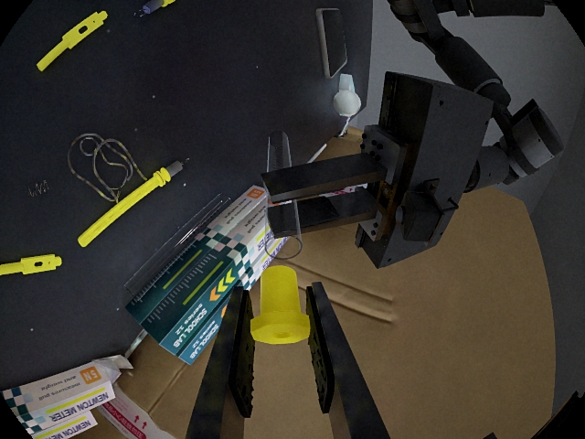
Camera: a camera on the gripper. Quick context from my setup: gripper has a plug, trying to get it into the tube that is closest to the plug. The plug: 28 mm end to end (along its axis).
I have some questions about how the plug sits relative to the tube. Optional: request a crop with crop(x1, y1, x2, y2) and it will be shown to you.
crop(190, 230, 340, 380)
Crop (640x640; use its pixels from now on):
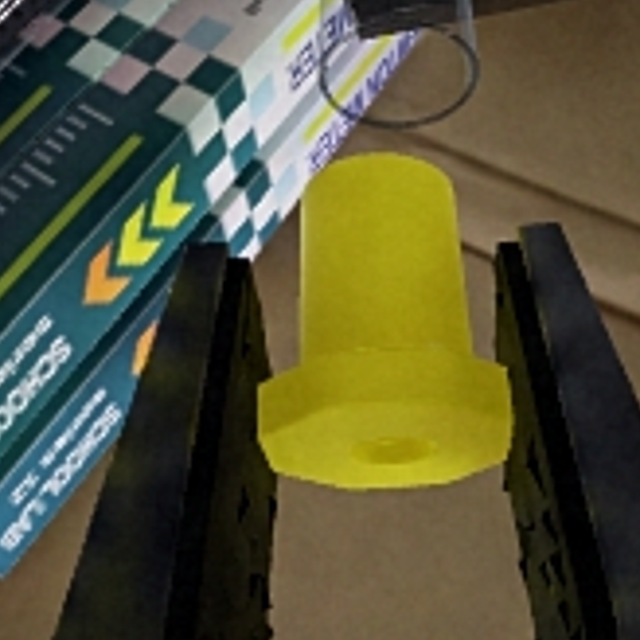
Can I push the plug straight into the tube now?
No. Move the plug 3 mm right. Then push it straight in.
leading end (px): (377,195)
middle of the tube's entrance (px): (398,79)
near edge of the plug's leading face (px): (374,150)
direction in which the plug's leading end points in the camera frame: [-0.08, -0.68, 0.73]
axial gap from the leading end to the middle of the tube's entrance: 16 mm
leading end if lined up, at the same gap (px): (405,194)
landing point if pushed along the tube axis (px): (373,80)
